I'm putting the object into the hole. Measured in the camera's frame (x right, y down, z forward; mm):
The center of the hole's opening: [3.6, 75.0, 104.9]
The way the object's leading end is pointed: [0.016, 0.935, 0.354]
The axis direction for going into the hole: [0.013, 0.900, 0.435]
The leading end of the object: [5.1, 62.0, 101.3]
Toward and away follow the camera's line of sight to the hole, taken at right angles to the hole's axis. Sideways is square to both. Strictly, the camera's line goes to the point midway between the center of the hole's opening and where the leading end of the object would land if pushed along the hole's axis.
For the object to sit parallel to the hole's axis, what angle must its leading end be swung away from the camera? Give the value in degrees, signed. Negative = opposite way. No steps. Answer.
5

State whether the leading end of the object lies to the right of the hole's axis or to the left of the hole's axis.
Right

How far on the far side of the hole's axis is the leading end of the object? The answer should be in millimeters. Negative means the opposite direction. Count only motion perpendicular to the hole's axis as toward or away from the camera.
2.5
